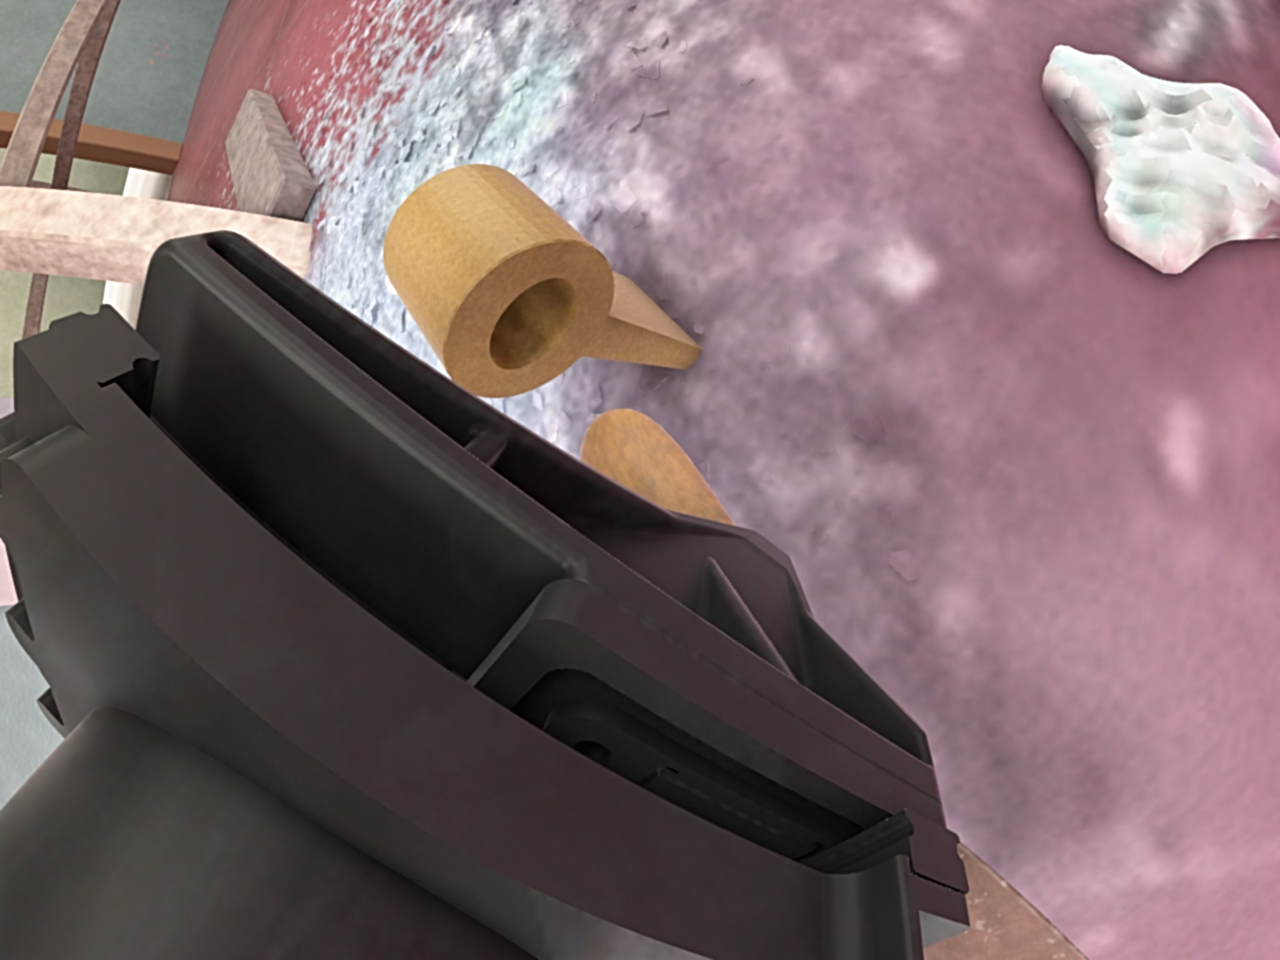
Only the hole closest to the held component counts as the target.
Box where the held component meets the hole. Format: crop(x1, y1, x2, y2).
crop(380, 230, 710, 560)
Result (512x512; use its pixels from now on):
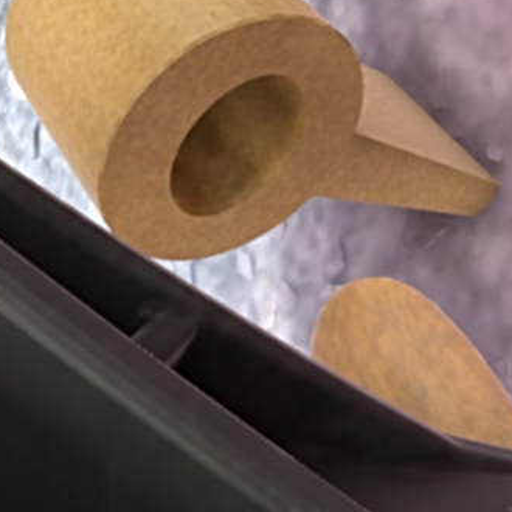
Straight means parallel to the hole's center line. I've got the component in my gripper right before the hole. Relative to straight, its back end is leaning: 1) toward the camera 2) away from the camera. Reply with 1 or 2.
1
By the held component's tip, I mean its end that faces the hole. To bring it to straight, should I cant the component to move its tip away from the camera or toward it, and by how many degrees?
Tip toward the camera, 11°
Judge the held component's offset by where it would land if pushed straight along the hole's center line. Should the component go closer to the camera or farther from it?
Closer
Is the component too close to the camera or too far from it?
Too far
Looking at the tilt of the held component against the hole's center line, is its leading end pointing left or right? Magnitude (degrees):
Right, 6 degrees
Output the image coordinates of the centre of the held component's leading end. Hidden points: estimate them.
x=343, y=297
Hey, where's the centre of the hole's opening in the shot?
x=239, y=147
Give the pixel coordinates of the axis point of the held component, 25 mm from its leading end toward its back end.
x=406, y=400
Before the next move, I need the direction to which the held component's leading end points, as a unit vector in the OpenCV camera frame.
[-0.44, -0.72, 0.54]
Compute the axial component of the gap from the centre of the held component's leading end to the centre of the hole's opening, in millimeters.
28.1 mm
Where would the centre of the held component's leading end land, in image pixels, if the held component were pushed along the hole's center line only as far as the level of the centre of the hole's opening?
x=262, y=199
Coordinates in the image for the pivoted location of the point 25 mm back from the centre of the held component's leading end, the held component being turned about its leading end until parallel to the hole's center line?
x=428, y=400
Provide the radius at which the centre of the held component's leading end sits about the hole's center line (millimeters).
16.4 mm
